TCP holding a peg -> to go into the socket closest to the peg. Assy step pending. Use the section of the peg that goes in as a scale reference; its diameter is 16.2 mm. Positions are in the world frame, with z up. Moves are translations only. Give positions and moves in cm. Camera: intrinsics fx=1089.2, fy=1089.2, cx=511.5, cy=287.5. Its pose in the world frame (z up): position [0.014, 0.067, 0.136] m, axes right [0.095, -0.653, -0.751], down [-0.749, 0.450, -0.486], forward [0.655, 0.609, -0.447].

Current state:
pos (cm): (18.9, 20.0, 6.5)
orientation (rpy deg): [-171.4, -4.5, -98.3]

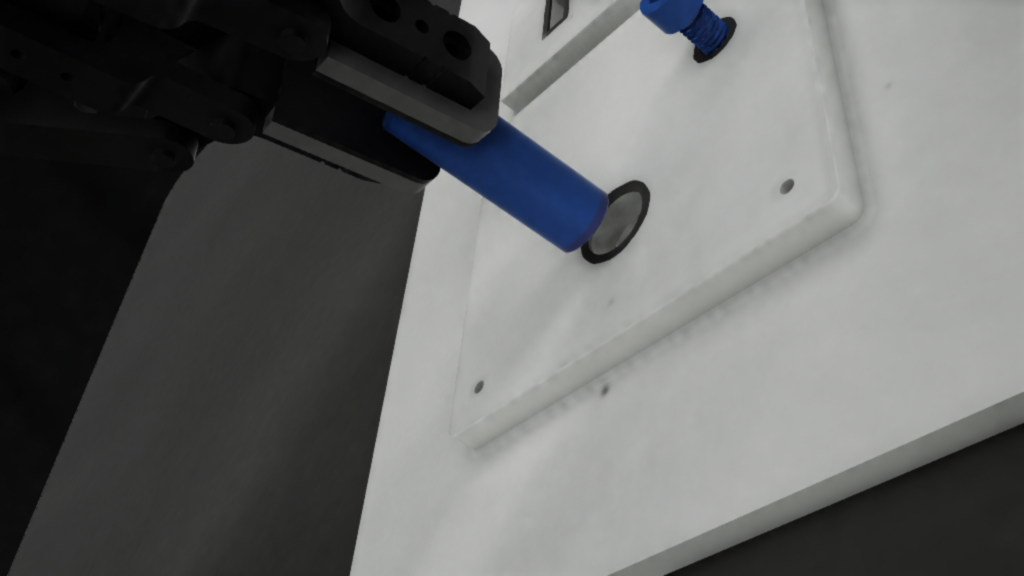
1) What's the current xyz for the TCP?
(18.9, 20.0, 6.5)

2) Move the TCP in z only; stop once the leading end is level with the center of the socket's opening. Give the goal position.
(18.9, 20.0, 5.9)

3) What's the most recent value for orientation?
[-171.4, -4.5, -98.3]
